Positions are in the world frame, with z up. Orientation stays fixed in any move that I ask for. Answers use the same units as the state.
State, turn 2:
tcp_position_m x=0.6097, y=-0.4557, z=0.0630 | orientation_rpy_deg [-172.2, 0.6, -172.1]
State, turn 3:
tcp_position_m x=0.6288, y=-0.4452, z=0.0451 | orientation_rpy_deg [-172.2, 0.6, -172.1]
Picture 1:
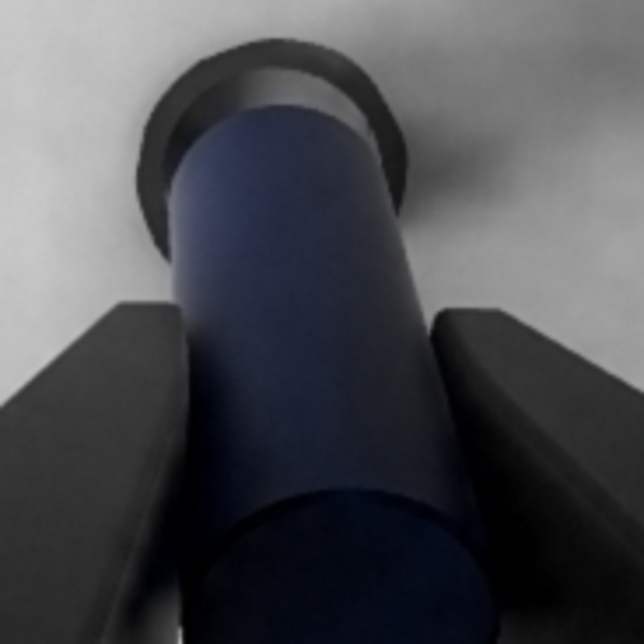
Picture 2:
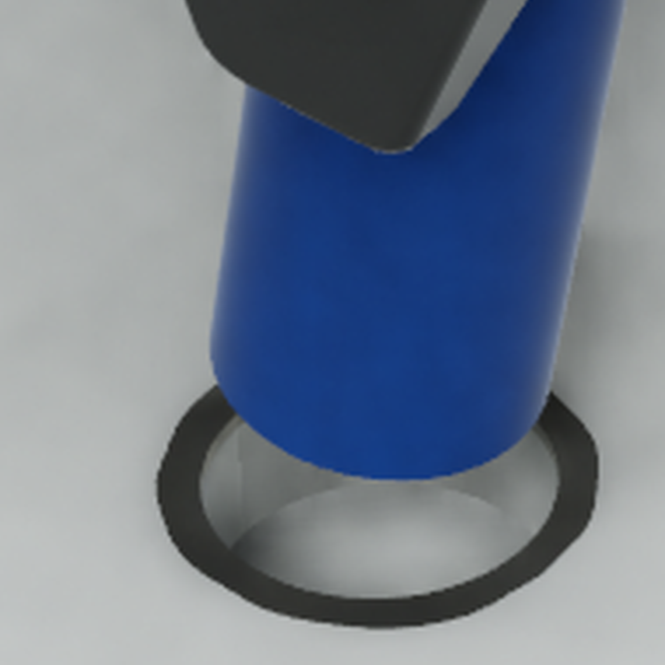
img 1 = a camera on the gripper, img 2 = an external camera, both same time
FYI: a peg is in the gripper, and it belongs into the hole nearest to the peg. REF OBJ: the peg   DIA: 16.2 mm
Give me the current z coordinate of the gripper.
0.0451
